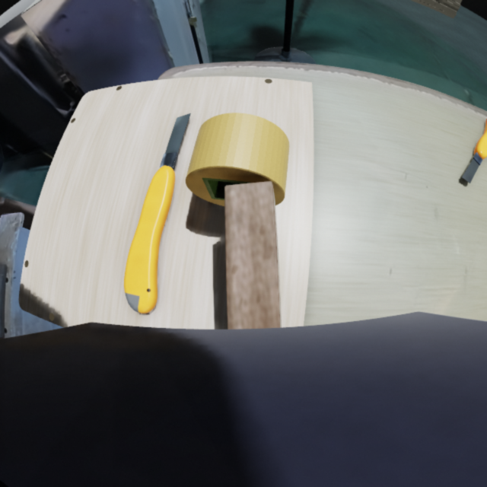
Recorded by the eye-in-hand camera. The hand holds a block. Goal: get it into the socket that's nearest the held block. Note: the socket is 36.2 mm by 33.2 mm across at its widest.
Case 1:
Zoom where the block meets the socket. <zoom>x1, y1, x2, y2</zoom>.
<zoom>180, 110, 410, 340</zoom>
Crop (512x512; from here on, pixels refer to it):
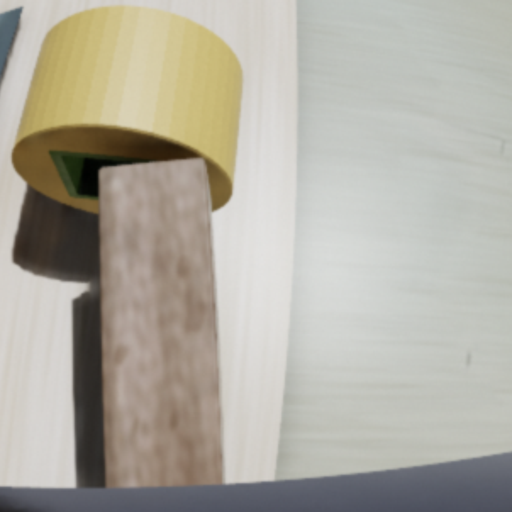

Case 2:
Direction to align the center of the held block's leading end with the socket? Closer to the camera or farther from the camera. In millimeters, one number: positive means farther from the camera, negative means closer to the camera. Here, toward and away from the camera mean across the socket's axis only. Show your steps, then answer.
Leading end at (157, 179), socket at (120, 181)
Gap along the axis ≈ 5.7 mm
Pushed straight in, it lands at (160, 163)
Its miss has a component of 24.5 px closer to the camera
Scale that way ≈ 1.24 px/mm
Offset = 24.5 / 1.24 = 19.8 mm
=> +19.8

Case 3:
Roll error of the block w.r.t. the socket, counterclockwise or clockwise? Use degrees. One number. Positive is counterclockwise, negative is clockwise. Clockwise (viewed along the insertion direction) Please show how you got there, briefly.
Across its leading end, its midline runs from (108, 184) to (207, 175)
Matched to the socket, that would run from (107, 182) to (207, 177)
So it's rolled about 6° counterclockwise
=> +6

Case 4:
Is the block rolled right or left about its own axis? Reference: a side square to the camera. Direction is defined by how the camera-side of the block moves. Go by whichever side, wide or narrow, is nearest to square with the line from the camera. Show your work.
Across its leading end, its midline runs from (108, 184) to (207, 175)
Square to the camera, that would run from (107, 182) to (207, 177)
So it's rolled about 7° left
=> left

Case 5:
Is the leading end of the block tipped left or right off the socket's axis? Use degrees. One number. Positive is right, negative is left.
-10

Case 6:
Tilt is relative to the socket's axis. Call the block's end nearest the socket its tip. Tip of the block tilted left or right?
Left
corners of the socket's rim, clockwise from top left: (60, 155), (172, 166), (173, 205), (77, 194)
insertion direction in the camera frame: [0.15, -0.97, 0.20]
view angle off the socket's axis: 67°
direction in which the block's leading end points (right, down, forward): [-0.03, -0.98, 0.19]
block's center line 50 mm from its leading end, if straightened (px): (133, 339)
